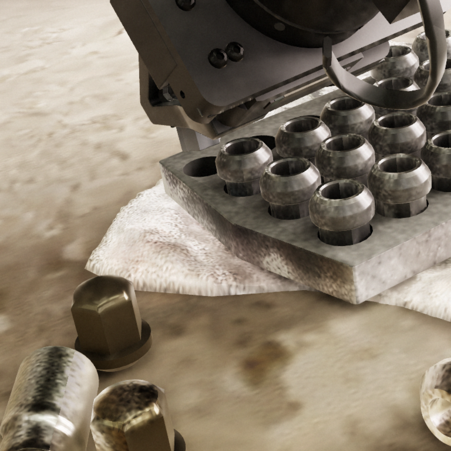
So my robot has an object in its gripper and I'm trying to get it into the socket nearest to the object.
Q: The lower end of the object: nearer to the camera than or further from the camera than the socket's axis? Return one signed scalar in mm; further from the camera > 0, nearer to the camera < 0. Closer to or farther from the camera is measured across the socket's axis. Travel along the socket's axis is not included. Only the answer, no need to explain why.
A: 0.1
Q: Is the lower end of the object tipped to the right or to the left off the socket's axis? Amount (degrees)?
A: Right, 4°
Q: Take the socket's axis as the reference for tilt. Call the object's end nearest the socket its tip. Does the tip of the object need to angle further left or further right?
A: Further left
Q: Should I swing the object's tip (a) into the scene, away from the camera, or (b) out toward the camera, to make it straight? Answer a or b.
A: a
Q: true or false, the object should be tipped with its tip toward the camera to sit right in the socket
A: false
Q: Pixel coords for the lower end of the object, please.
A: [201, 144]
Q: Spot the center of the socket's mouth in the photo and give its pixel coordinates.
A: [205, 166]
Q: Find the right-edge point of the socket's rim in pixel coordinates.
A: [228, 162]
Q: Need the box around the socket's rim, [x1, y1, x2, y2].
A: [182, 156, 228, 177]
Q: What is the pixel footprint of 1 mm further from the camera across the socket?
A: 1.0
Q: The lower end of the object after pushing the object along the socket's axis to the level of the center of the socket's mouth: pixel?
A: [205, 166]
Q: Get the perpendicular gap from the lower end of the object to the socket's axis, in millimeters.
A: 0.2 mm
